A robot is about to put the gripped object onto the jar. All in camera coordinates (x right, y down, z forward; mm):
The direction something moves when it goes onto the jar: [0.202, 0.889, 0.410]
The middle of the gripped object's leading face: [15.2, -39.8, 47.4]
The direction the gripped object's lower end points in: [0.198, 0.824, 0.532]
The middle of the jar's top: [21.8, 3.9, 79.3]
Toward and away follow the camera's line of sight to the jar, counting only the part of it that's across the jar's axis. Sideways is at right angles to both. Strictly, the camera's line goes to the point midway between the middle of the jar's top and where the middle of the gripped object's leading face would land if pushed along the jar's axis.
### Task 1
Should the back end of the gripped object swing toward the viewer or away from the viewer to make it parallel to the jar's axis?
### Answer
Away

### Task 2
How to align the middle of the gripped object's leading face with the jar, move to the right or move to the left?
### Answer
Left

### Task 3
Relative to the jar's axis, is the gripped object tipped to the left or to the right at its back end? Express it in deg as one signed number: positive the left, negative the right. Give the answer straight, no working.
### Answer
-2

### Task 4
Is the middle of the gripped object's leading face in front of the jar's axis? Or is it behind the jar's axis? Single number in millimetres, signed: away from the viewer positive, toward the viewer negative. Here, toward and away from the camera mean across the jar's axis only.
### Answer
-9.3
